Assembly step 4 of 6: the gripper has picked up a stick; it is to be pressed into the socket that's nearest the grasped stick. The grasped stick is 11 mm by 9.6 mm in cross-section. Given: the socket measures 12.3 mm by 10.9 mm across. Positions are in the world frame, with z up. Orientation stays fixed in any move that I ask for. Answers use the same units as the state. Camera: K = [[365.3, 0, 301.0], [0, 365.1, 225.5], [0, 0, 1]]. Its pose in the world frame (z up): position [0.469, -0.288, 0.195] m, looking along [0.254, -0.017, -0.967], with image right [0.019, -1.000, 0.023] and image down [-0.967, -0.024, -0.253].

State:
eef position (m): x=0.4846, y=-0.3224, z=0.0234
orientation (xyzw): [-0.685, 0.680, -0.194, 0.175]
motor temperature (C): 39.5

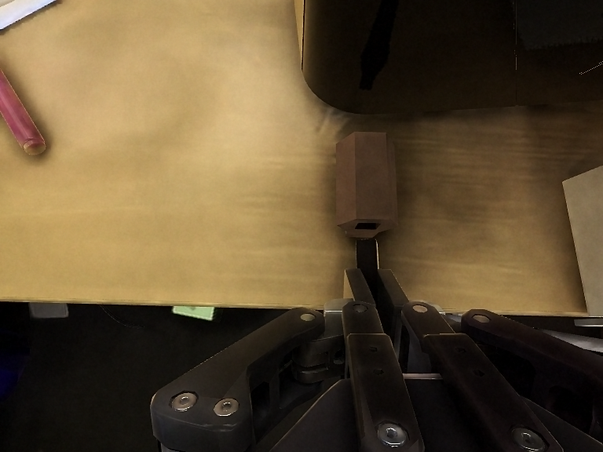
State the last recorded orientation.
[-0.685, 0.680, -0.194, 0.175]
